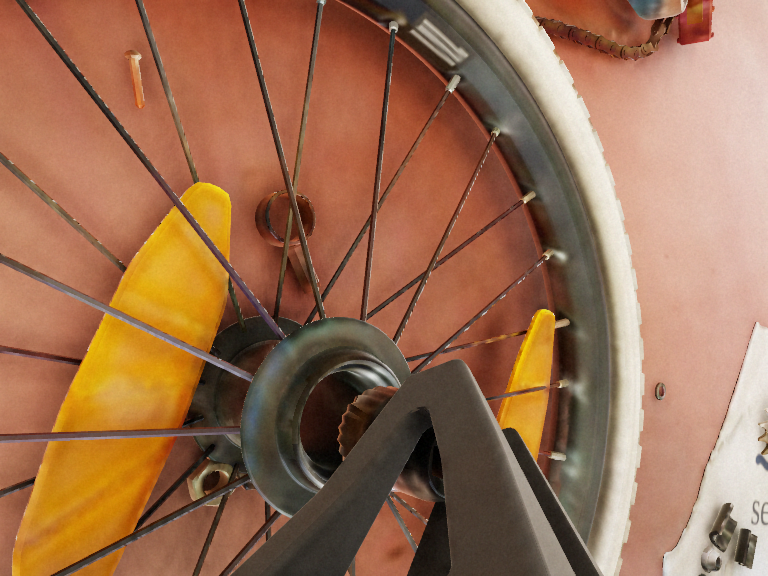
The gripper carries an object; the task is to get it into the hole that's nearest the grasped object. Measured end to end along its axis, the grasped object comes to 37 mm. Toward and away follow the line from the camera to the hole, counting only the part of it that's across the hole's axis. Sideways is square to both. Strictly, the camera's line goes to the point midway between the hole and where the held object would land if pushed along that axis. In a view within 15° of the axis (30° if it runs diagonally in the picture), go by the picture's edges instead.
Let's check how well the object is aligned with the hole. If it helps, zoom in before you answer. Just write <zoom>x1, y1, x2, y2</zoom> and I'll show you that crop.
<zoom>200, 230, 490, 520</zoom>
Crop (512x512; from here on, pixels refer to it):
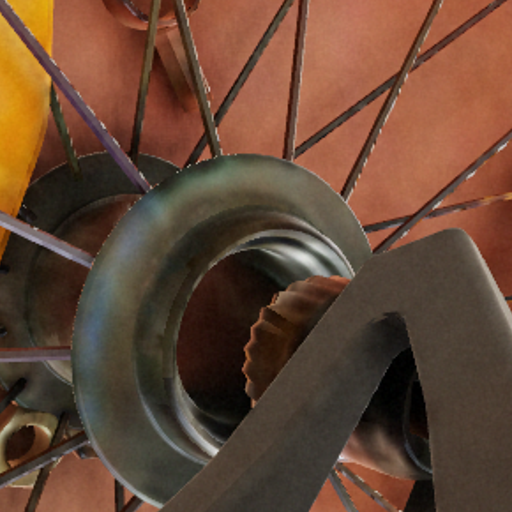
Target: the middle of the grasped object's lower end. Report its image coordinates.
(305, 355)
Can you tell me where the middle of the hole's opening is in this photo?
(273, 342)
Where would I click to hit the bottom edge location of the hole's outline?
(237, 451)
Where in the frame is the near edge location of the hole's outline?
(184, 312)
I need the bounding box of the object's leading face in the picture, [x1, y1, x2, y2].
[237, 276, 367, 437]
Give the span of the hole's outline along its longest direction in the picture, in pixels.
222 px
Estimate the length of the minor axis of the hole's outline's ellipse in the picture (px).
175 px
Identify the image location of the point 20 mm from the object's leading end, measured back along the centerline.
(396, 383)
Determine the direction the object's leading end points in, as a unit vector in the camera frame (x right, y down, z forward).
[-0.59, 0.03, 0.80]
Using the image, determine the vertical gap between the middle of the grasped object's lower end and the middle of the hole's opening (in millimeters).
14 mm
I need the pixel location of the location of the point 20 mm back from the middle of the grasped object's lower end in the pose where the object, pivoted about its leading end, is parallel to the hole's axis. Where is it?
(395, 386)
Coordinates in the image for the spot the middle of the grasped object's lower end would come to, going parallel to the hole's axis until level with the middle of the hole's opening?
(253, 338)
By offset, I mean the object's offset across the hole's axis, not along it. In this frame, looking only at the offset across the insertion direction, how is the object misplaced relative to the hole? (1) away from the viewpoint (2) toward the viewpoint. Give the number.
2
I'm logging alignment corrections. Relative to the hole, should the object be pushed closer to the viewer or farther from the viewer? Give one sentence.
It should be pushed farther from the viewer.
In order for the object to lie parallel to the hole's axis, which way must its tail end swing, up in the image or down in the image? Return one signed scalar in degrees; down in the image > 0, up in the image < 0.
+1
